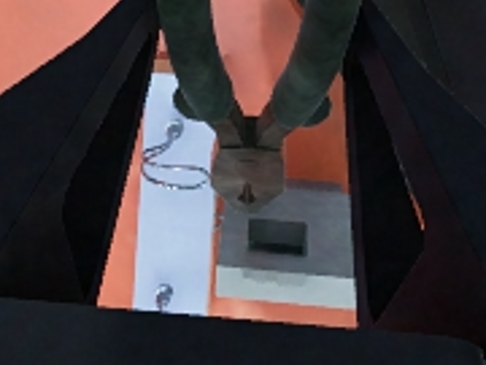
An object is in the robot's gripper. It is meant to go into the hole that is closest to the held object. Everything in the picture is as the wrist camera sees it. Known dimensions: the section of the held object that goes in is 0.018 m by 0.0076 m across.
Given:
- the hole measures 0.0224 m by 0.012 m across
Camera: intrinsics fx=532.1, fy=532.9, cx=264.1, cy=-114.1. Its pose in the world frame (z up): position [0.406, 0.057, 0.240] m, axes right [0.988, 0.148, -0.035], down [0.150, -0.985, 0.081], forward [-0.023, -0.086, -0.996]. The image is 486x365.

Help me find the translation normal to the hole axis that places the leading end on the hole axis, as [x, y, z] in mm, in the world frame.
[12.5, 0.1, 1.7]
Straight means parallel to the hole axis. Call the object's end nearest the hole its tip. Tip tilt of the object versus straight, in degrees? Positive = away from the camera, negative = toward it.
+10°
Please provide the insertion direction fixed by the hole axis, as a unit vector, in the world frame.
[0.07, -0.92, -0.40]
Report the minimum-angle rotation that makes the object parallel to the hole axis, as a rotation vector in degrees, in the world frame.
[-10, -1, 0]
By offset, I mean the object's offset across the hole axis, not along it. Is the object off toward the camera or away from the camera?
away from the camera
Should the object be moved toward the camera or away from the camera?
toward the camera
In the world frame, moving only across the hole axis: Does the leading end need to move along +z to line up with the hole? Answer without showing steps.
yes
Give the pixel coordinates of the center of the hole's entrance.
[277, 236]
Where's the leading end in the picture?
[246, 206]
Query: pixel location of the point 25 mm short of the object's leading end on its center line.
[248, 176]
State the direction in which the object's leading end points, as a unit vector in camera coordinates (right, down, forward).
[-0.05, 0.78, 0.62]
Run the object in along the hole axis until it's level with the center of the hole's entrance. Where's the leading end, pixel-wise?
[244, 228]
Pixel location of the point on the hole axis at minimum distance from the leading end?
[280, 214]
